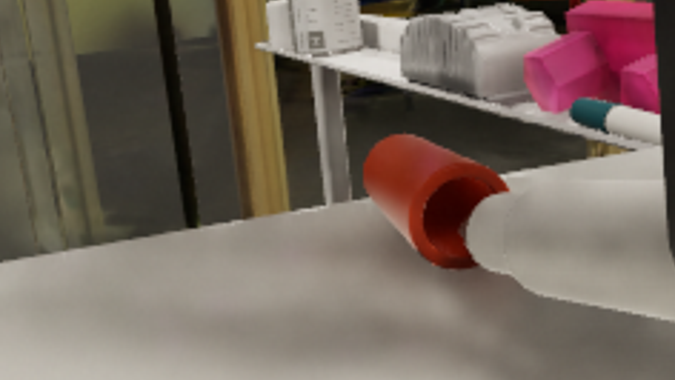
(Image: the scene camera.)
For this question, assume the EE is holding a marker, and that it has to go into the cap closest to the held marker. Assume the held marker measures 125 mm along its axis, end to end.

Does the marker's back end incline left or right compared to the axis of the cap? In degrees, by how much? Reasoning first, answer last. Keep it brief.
Leading end at (461, 228)
30 mm back along its center line: (569, 239)
If it were straight, that would be at (534, 283)
The difference has a component of 34.2 px right
At about 7.58 px/mm, that's 34.2 / 7.58 = 4.5 mm
Its back end leans asin(4.5 / 30) = 9° that way, so its leading end points left
Answer: 9 degrees right
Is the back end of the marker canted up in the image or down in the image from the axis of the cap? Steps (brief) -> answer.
Leading end at (461, 228)
30 mm back along its center line: (569, 239)
If it were straight, that would be at (534, 283)
The difference has a component of 40.2 px up in the image
At about 7.73 px/mm, that's 40.2 / 7.73 = 5.2 mm
Its back end leans asin(5.2 / 30) = 10° that way, so its leading end points down in the image
Answer: up
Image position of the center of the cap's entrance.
(462, 217)
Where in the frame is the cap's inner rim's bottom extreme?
(460, 257)
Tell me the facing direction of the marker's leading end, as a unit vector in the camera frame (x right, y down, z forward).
[-0.31, -0.15, 0.94]
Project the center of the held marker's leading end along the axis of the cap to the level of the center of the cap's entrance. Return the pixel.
(461, 227)
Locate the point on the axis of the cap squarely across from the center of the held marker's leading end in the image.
(463, 218)
